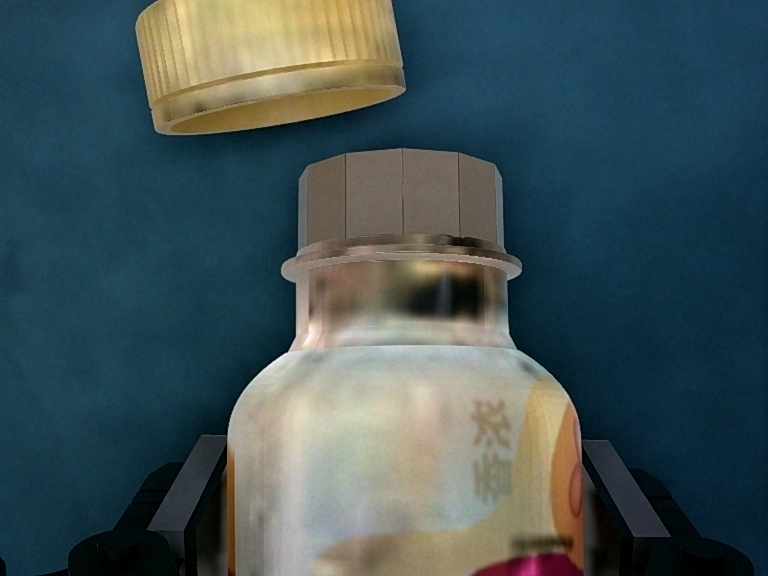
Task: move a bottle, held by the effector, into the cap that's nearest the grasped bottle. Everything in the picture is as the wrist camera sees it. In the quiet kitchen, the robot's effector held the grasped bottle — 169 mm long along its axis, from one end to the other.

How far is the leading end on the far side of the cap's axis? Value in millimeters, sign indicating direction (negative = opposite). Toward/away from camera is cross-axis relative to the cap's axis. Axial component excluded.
7.6
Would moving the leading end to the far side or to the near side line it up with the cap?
Near side
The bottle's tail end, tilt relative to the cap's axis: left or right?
Left
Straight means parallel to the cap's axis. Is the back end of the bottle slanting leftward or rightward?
It slants leftward.
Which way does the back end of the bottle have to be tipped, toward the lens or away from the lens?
Away from the lens
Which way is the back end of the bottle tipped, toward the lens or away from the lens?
Toward the lens
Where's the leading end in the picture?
(400, 178)
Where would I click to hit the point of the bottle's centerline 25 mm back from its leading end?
(402, 326)
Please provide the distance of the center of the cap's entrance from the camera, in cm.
14.2 cm
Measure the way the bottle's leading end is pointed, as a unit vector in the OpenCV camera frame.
[-0.01, -0.99, 0.15]
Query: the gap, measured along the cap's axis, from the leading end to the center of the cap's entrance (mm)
13.5
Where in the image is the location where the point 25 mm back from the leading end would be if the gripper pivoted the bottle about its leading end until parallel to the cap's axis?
(425, 323)
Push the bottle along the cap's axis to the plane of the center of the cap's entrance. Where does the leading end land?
(386, 99)
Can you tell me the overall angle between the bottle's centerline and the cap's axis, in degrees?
17
